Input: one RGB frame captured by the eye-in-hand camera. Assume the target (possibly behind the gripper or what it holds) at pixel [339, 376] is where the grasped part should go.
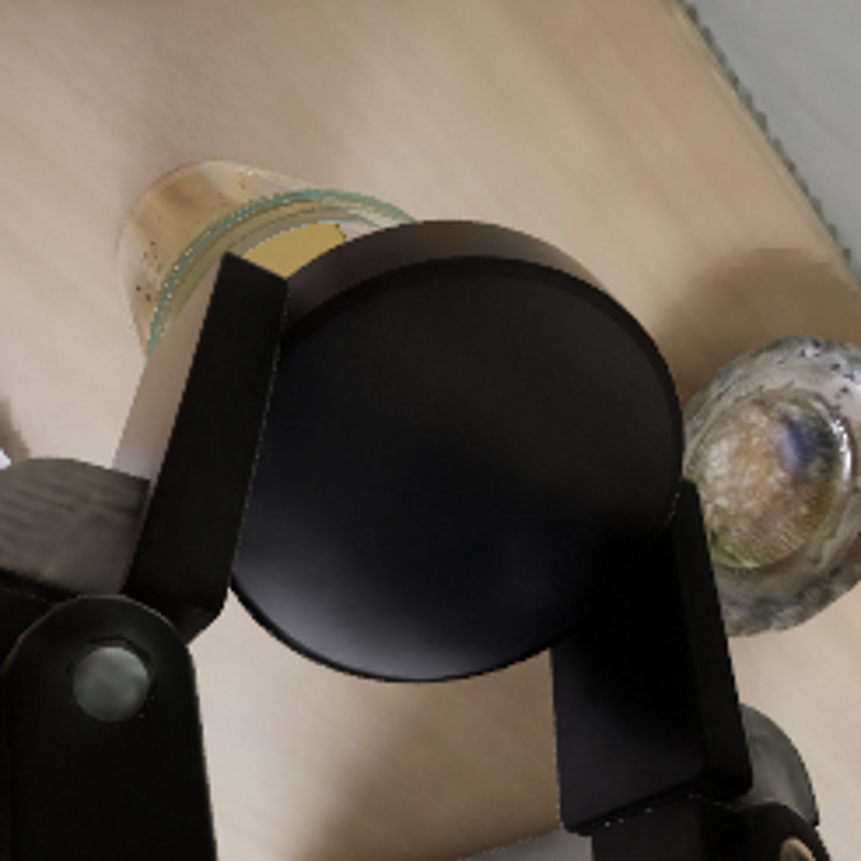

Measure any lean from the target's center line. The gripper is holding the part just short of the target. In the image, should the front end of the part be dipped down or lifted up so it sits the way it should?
down
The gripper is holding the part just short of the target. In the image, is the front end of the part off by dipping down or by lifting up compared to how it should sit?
up
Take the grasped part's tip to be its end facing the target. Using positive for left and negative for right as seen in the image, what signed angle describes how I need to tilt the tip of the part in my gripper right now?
9°
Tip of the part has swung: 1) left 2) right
2
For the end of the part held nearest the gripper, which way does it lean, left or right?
left
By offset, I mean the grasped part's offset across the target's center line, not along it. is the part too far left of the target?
no
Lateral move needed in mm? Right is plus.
-4.1 mm
